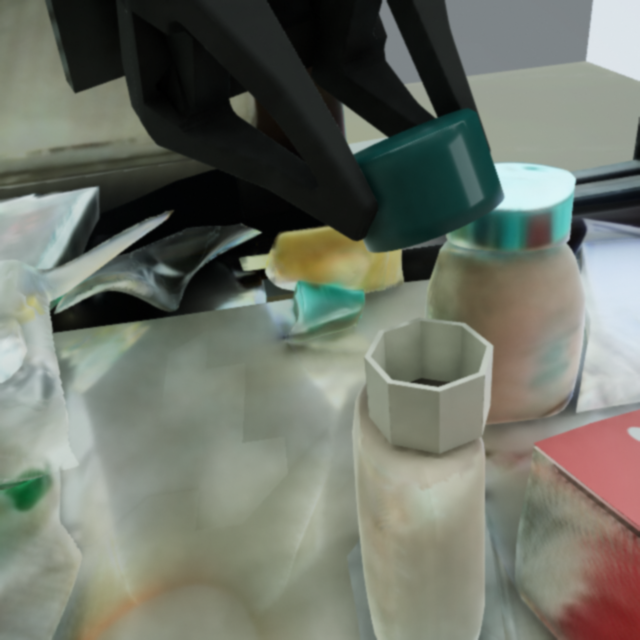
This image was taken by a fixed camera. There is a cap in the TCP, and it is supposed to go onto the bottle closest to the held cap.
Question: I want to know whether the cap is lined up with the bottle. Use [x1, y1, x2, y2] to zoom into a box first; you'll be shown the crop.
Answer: [240, 80, 590, 430]
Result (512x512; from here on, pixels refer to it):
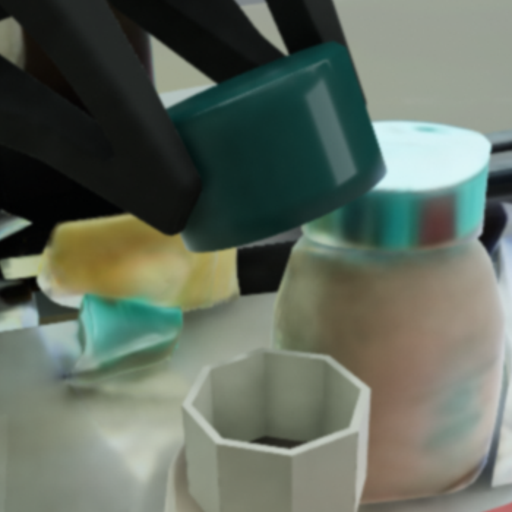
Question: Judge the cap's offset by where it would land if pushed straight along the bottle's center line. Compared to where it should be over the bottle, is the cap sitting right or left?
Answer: right
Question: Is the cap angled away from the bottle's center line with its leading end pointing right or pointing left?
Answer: Right
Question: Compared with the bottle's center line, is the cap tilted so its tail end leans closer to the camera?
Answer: No
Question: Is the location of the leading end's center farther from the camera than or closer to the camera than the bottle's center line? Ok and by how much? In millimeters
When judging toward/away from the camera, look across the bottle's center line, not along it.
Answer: Farther, 23.9 mm
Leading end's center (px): (283, 207)
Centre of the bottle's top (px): (276, 396)
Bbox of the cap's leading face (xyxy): [185, 164, 387, 252]
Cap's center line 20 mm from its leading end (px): (241, 94)
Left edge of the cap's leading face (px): (185, 244)
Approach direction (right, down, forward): [0.09, 0.84, 0.53]
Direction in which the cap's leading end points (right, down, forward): [0.39, 0.88, 0.27]
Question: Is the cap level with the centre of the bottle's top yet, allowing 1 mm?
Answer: No
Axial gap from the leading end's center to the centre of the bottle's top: 22.3 mm
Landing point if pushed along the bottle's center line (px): (283, 320)
